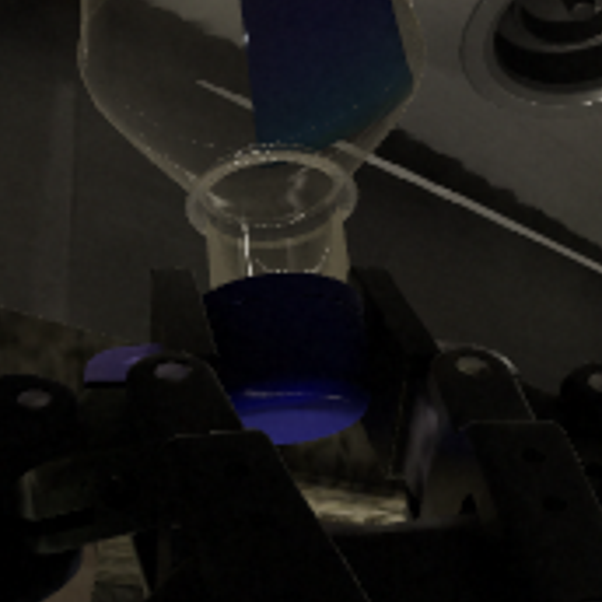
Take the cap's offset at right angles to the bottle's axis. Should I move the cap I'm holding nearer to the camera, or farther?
I should move it farther.

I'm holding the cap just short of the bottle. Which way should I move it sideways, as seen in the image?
Right.

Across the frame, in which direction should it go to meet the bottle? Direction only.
right

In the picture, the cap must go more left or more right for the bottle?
More right
